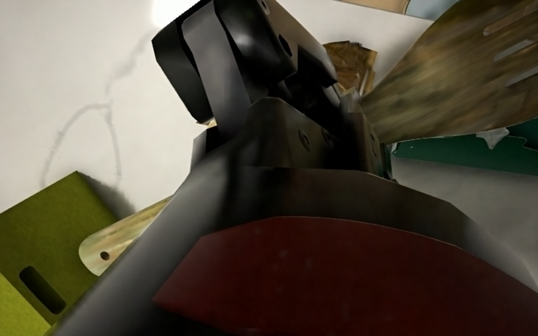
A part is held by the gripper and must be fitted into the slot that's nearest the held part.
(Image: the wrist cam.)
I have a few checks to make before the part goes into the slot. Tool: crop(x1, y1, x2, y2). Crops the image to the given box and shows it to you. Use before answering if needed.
crop(0, 176, 160, 336)
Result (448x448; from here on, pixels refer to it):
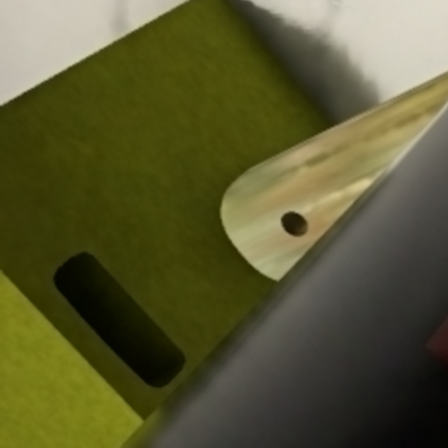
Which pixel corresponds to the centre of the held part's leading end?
[244, 244]
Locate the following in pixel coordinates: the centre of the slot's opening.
[120, 321]
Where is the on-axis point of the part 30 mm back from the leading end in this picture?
[345, 194]
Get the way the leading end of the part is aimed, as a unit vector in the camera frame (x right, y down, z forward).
[-0.85, 0.43, 0.31]
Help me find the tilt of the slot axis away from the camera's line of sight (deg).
39 degrees
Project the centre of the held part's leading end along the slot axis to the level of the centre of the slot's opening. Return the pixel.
[197, 274]
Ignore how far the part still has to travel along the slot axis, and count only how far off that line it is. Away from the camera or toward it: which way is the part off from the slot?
away
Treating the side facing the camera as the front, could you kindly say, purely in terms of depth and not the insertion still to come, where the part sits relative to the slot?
Behind it
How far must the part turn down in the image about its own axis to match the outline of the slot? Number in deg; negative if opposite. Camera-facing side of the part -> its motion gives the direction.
-1
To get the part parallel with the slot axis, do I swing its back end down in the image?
No
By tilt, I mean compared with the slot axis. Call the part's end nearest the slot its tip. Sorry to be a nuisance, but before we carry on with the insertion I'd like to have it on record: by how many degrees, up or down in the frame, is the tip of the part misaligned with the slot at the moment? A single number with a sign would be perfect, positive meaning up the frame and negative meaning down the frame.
+5°
